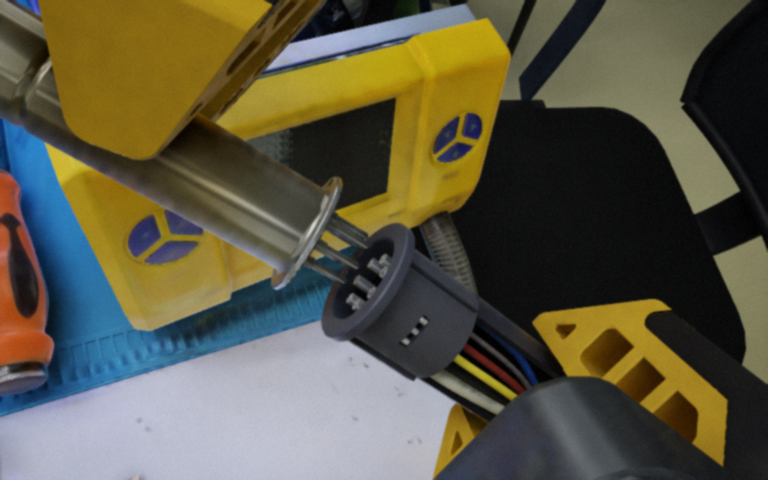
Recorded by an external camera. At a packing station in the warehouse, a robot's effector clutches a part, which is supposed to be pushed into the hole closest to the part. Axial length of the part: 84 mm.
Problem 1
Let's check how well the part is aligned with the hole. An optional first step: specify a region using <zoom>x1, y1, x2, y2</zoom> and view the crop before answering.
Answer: <zoom>160, 50, 490, 380</zoom>
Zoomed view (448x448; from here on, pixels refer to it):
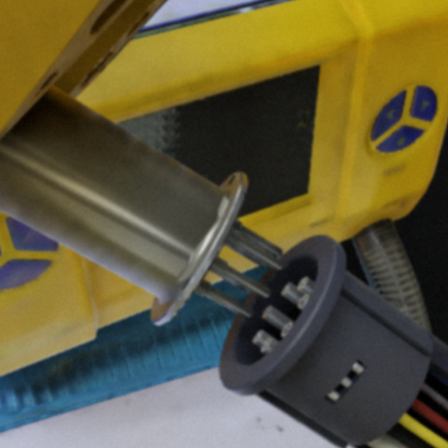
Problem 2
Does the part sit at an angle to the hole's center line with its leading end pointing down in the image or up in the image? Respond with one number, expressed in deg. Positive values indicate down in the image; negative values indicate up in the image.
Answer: -4.7
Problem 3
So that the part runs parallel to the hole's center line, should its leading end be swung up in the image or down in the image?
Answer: down
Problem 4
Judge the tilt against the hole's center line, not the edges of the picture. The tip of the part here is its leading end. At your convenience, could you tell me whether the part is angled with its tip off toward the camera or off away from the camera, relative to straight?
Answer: Toward
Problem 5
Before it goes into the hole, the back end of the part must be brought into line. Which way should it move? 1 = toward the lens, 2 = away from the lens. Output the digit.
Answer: 1
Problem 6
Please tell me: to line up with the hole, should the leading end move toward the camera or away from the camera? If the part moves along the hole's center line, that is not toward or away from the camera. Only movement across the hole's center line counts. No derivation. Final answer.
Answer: toward
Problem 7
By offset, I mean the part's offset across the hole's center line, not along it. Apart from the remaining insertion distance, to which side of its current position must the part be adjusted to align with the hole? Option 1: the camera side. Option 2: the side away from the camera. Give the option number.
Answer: 1
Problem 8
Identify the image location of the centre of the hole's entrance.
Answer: [274, 308]
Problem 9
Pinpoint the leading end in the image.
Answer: [264, 285]
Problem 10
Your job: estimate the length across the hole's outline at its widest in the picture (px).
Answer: 129
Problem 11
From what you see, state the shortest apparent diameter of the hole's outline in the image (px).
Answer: 44
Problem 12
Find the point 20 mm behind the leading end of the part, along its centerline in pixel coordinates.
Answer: [162, 226]
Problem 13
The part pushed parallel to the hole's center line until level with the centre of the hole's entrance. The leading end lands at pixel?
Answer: [271, 290]
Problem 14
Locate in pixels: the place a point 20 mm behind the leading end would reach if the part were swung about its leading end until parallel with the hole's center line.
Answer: [168, 218]
